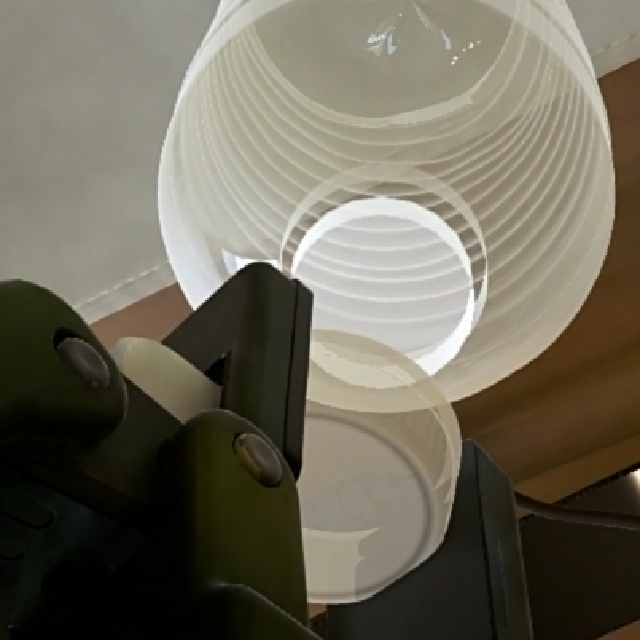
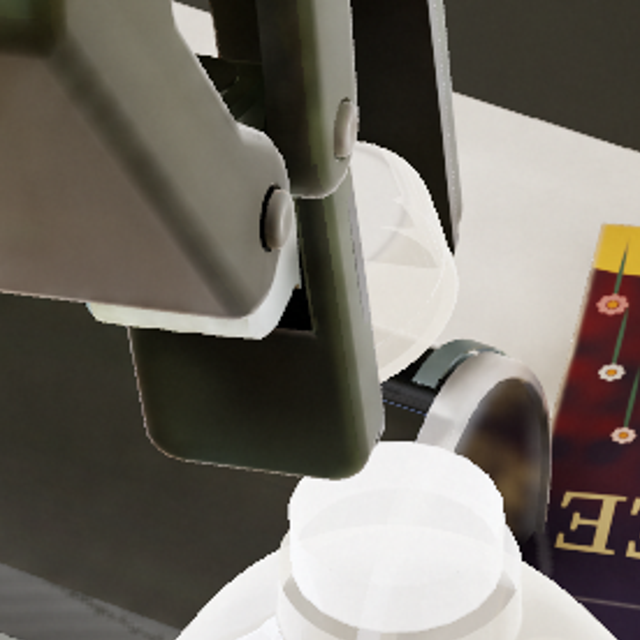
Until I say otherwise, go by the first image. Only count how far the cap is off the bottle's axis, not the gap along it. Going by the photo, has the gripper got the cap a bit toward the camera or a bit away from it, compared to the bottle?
A bit away from the camera, 5.8 mm.

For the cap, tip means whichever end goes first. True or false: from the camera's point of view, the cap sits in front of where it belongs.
False

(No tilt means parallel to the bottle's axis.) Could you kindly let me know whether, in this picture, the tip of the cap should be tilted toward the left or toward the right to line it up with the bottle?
The tip should be tilted toward the left.

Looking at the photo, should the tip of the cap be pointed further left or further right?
It should be pointed further left.

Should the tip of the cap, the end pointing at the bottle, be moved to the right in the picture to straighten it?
No

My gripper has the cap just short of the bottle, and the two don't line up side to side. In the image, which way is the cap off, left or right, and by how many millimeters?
Left, 4.9 mm

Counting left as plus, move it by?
-4.9 mm

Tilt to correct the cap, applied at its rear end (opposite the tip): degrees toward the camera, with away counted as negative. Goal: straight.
12°

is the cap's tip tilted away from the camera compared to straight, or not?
no

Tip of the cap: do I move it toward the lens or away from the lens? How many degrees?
Away from the lens, 12°
